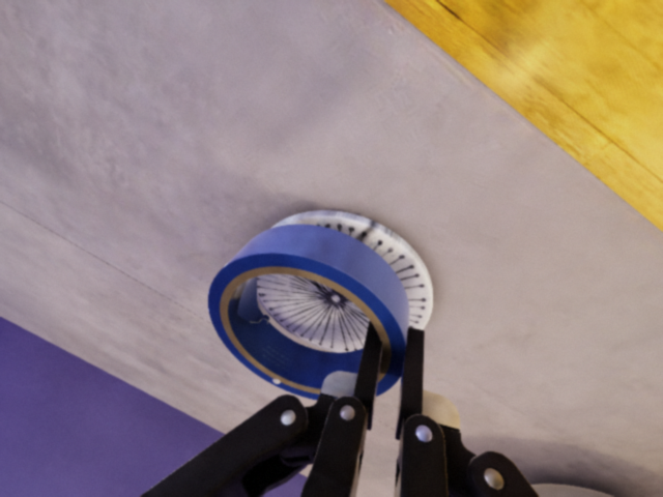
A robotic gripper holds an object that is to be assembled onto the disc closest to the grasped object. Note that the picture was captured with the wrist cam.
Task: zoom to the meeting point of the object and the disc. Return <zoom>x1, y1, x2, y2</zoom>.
<zoom>140, 100, 510, 470</zoom>
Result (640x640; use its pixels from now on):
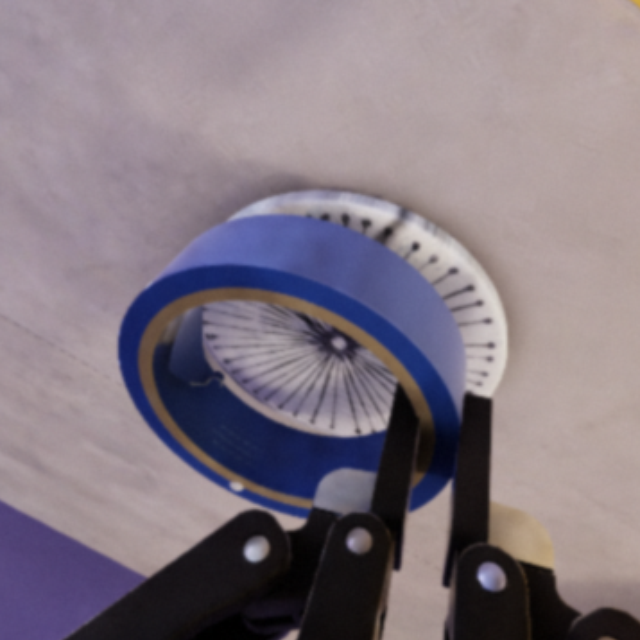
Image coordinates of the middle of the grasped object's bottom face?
(305, 353)
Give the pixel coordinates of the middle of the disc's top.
(337, 342)
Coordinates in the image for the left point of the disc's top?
(188, 285)
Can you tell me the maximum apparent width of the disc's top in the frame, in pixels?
328 px
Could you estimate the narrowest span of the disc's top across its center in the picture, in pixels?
227 px
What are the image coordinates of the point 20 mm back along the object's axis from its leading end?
(283, 403)
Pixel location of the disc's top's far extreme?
(303, 427)
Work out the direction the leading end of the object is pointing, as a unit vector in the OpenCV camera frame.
[0.27, -0.52, 0.81]
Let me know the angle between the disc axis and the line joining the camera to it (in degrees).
47 degrees
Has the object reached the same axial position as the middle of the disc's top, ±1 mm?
no
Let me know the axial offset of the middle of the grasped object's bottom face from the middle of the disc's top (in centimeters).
1.11 cm
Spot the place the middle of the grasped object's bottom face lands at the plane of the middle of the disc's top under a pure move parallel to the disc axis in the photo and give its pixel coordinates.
(315, 328)
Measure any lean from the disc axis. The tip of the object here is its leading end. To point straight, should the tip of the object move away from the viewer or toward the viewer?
toward
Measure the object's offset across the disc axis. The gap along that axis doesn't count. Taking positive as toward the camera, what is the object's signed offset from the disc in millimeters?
+2.4 mm
